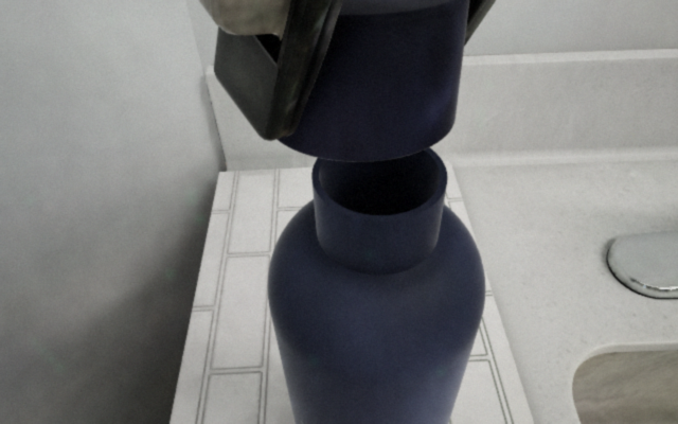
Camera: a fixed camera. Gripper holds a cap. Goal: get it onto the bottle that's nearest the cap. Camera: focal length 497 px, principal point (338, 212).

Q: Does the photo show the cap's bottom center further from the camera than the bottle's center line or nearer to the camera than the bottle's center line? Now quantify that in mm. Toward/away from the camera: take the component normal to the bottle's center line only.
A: nearer, 7 mm
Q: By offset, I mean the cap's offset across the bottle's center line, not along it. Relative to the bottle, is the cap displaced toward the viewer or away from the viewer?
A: Toward the viewer
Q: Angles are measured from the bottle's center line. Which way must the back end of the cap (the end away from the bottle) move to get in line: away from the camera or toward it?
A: Toward it
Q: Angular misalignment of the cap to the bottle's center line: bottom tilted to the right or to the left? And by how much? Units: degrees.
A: 0 deg
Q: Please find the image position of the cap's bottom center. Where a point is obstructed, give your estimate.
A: (359, 116)
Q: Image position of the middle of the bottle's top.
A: (379, 172)
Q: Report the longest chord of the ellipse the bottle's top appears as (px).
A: 136 px
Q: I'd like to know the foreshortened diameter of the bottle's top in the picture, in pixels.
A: 88 px
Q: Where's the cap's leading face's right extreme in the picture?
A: (454, 116)
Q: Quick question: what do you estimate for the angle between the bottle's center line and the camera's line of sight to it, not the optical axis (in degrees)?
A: 50 deg
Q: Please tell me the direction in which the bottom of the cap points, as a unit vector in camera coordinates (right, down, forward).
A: [0.03, 0.81, 0.59]
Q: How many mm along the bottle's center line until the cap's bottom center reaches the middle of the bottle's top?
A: 23 mm
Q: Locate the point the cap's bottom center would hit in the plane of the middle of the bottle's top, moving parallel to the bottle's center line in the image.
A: (359, 190)
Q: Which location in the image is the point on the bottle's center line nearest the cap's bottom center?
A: (381, 98)
